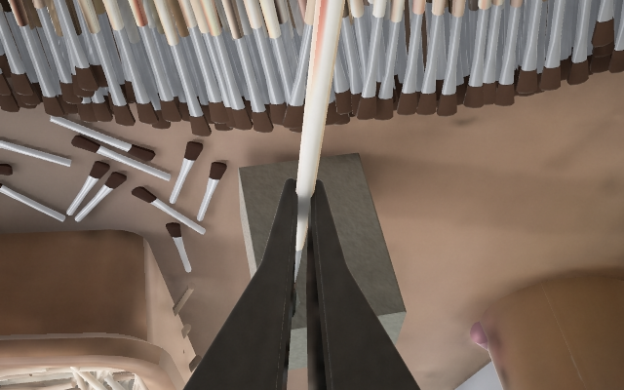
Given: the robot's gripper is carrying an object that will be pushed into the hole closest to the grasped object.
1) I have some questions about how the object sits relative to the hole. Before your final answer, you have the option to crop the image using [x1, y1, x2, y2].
[240, 260, 340, 360]
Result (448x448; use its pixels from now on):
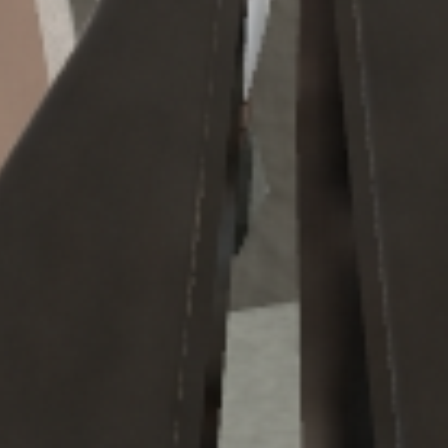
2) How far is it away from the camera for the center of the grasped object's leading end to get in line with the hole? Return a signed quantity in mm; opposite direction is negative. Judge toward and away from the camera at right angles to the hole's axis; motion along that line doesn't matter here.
-2.5
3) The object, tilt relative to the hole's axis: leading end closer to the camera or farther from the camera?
farther
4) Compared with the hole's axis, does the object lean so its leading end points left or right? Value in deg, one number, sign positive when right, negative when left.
-1
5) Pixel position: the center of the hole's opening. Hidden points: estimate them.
x=225, y=193
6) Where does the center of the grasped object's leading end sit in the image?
x=235, y=112
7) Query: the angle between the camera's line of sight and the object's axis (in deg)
16
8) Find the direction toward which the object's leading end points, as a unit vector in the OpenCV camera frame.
[-0.06, 0.39, 0.92]
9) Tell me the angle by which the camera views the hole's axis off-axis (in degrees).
27
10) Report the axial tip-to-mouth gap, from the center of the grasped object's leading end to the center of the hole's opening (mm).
8.2
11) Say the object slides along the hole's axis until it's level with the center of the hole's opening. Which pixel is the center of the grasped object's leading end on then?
x=231, y=164
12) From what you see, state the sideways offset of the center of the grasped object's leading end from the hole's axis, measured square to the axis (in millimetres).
2.5
